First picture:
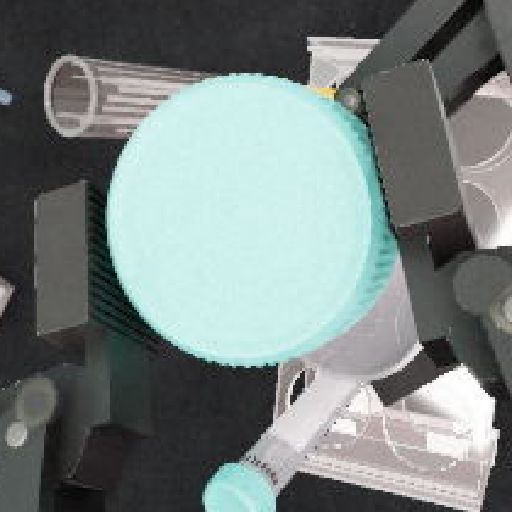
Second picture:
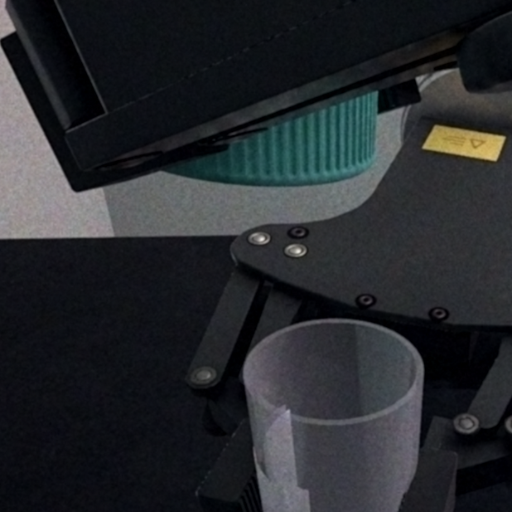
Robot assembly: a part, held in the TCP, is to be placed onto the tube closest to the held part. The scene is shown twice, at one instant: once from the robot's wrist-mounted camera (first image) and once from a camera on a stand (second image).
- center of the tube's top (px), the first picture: (350, 299)
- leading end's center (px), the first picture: (268, 220)
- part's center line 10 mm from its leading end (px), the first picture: (244, 221)
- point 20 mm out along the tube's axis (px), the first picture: (315, 316)
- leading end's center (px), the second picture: (250, 144)
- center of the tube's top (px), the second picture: (336, 366)
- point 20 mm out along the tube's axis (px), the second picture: (332, 253)
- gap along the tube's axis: 31.4 mm
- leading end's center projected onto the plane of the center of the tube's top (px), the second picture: (271, 333)
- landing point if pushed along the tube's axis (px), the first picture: (334, 215)
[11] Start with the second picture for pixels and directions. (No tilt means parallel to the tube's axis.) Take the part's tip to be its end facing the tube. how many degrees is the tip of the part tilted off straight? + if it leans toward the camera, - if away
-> +3°
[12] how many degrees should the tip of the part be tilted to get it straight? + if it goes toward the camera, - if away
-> -3°
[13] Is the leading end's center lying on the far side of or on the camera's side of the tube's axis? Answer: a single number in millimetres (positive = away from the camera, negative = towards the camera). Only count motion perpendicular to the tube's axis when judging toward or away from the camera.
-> +10.2
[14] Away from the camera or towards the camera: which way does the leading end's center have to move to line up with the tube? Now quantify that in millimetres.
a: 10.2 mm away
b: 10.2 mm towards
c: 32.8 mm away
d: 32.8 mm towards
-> b
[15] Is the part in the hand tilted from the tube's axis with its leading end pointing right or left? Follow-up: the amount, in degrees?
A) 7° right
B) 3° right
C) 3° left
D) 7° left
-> C
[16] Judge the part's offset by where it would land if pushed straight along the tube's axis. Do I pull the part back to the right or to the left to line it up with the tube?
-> right
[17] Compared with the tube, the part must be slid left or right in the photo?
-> Right
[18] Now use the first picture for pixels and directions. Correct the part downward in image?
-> Yes
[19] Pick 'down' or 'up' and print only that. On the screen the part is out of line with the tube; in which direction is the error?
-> up
